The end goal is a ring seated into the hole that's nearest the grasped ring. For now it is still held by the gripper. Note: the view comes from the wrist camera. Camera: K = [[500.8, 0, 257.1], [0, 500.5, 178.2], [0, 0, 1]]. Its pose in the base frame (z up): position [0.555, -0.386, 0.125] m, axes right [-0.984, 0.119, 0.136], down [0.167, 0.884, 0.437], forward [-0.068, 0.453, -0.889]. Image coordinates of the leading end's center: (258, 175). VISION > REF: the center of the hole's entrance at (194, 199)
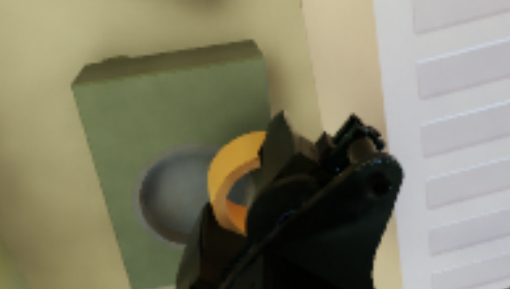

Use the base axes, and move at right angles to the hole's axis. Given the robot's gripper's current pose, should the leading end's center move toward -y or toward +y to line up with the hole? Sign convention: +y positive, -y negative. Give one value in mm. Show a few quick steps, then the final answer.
Move to the right ≈ -27.1 mm, along [-1.00, -0.01, 0.00]
Move away from the viewer ≈ 11.0 mm, along [-0.01, 1.00, 0.00]
y: -27.1 × -0.01 + 11.0 × 1.0 = 11.3 mm
Final answer: +11.3
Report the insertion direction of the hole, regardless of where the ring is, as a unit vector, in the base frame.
[0.00, 0.00, -1.00]
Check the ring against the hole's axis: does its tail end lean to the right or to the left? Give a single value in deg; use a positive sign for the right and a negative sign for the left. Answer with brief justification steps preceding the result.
Leading end at (258, 175)
10 mm back along its center line: (264, 191)
If it were straight, that would be at (262, 187)
The difference has a component of 1.7 px to the right
At about 2.67 px/mm, that's 1.7 / 2.67 = 0.6 mm
Its tail end leans asin(0.6 / 10) = 3° that way, so its leading end points to the left
Final answer: +3
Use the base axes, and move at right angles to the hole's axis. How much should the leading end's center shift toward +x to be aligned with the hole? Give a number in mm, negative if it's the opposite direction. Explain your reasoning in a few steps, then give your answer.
Move to the right ≈ -27.1 mm, along [-1.00, -0.01, 0.00]
Move away from the viewer ≈ 11.0 mm, along [-0.01, 1.00, 0.00]
x: -27.1 × -1.0 + 11.0 × -0.01 = 27.0 mm
Final answer: +27.0
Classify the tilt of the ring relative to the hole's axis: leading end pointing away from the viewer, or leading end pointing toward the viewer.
toward
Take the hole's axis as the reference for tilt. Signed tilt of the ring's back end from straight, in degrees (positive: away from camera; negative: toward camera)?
+12°
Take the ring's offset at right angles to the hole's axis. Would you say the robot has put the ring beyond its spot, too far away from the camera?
No
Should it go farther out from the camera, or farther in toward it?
Farther out from the camera, 11.0 mm.
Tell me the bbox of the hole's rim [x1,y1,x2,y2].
[139, 150, 248, 245]
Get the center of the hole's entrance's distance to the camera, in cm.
20.9 cm
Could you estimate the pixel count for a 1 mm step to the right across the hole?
2.4
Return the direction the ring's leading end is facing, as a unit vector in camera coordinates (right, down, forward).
[-0.22, -0.59, 0.77]
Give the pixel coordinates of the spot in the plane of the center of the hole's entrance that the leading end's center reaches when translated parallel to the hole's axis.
(255, 164)
